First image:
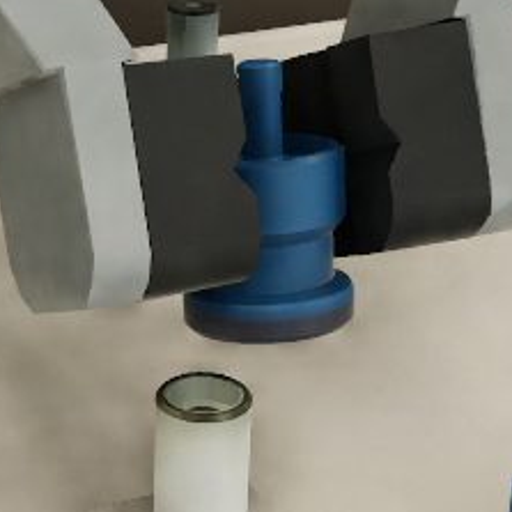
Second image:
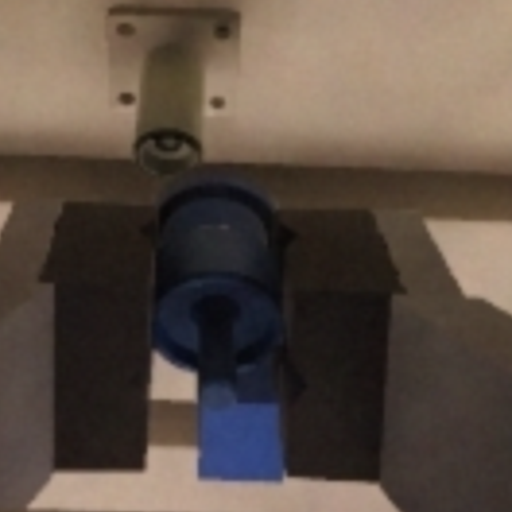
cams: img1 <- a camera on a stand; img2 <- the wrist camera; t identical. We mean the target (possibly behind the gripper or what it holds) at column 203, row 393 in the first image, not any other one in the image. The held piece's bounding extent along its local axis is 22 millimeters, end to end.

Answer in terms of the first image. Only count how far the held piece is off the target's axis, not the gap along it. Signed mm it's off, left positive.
-5.3 mm
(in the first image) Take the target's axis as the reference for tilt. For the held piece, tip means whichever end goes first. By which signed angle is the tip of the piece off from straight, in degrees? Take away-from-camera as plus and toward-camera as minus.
-10°
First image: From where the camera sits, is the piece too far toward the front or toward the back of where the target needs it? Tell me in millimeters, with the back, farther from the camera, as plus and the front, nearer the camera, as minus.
+1.5 mm
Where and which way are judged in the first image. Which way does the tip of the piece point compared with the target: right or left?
Right
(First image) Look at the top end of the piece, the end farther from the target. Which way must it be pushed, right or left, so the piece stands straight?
Right
